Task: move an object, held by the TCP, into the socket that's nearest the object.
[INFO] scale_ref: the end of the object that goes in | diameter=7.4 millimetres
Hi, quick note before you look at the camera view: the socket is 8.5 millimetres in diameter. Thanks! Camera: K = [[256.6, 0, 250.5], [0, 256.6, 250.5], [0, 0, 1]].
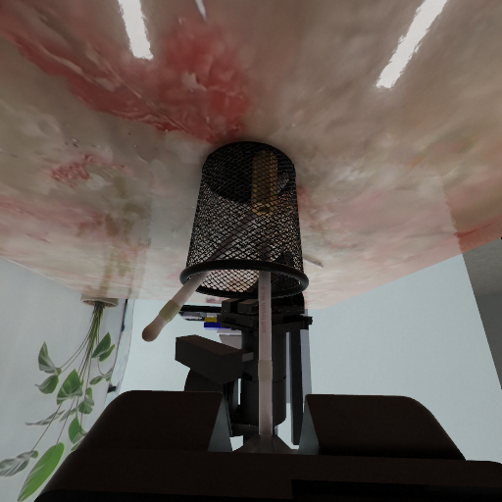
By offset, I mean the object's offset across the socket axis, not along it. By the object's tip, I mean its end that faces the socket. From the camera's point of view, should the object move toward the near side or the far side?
Toward the far side.

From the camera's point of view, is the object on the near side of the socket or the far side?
The near side.

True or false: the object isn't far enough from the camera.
True

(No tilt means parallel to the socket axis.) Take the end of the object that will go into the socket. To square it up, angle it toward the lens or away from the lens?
Away from the lens
